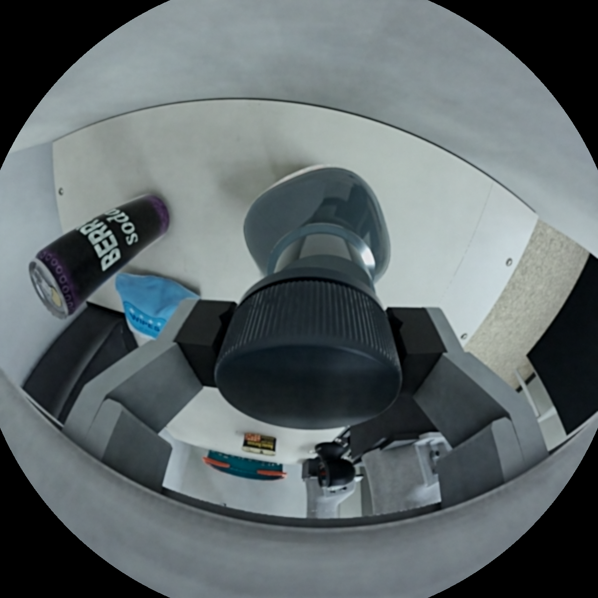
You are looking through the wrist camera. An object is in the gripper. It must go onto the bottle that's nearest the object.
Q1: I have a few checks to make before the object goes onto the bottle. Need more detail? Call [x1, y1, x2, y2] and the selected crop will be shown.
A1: [190, 150, 470, 430]
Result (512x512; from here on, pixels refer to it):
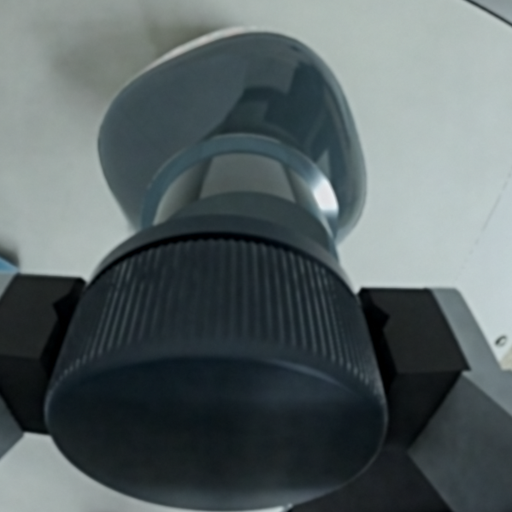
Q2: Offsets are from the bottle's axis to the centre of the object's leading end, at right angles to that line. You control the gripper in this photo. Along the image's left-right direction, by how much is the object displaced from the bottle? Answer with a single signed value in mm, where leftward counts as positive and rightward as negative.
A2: +3 mm
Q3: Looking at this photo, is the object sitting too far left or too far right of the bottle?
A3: It's sitting too far left.
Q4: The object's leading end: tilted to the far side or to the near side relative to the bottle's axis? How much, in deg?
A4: near side, 2 degrees
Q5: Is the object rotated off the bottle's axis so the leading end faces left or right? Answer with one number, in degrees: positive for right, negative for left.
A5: 0
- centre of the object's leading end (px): (219, 337)
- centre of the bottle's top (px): (241, 283)
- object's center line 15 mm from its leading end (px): (215, 432)
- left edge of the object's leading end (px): (85, 334)
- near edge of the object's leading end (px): (215, 214)
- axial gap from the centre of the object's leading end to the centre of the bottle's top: 12 mm
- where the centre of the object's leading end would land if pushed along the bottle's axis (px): (221, 283)
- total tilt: 2 degrees
